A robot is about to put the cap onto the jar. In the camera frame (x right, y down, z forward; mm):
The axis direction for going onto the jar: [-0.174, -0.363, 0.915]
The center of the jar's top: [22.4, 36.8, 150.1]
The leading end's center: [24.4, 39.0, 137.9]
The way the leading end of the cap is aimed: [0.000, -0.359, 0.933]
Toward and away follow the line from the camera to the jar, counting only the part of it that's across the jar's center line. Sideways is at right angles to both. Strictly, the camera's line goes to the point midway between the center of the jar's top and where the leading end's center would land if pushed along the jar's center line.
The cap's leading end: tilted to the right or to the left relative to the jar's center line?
Right
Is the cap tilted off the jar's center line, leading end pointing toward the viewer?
No
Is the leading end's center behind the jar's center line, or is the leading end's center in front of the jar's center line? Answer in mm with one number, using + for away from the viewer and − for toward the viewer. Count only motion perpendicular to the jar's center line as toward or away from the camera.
-2.3
